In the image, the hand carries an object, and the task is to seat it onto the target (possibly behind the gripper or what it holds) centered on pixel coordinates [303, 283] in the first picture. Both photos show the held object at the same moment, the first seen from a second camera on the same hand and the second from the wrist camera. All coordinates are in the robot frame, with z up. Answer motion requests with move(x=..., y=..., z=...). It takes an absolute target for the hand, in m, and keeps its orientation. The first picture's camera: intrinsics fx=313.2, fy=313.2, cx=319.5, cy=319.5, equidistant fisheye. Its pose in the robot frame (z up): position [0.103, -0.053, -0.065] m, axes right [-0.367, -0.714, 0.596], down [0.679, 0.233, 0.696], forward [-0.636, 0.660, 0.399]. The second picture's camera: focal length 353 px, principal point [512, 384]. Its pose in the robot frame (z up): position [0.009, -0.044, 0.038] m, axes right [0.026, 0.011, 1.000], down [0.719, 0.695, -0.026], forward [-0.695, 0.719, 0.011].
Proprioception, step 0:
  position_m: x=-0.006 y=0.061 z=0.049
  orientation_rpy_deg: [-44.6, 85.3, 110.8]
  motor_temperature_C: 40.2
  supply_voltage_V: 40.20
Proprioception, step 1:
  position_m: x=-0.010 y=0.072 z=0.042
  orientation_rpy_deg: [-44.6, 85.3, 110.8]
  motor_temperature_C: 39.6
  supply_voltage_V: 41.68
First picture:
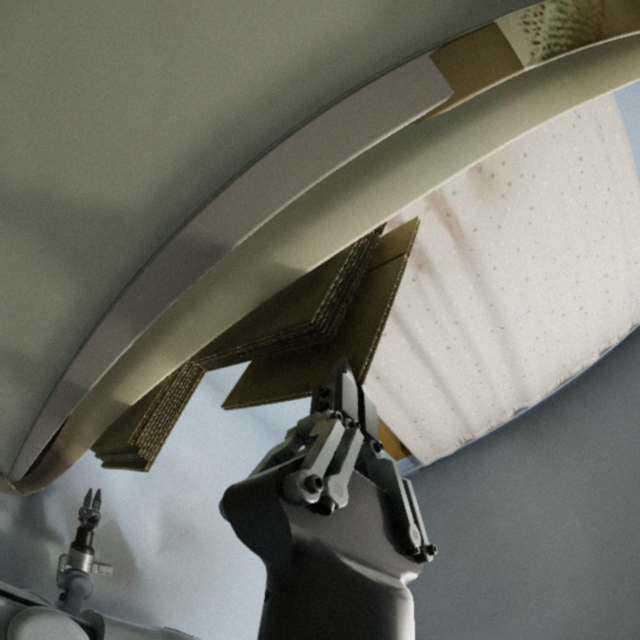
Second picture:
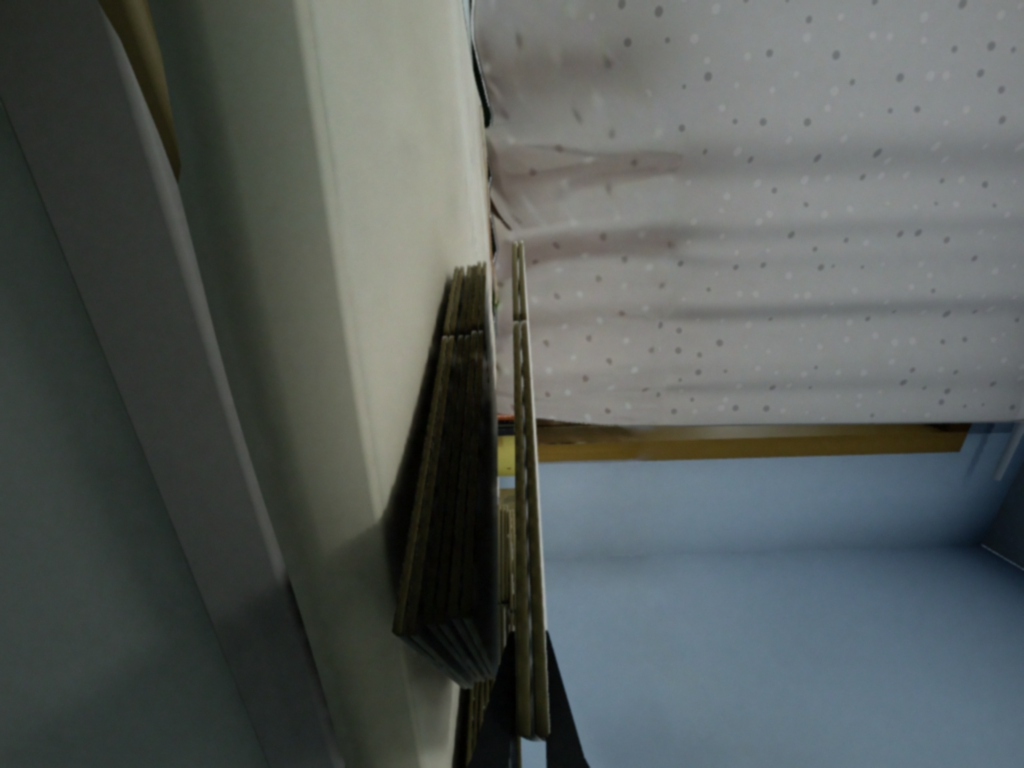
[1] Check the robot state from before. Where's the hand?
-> x=-0.010 y=0.072 z=0.042
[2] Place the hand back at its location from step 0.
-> move(x=-0.006, y=0.061, z=0.049)
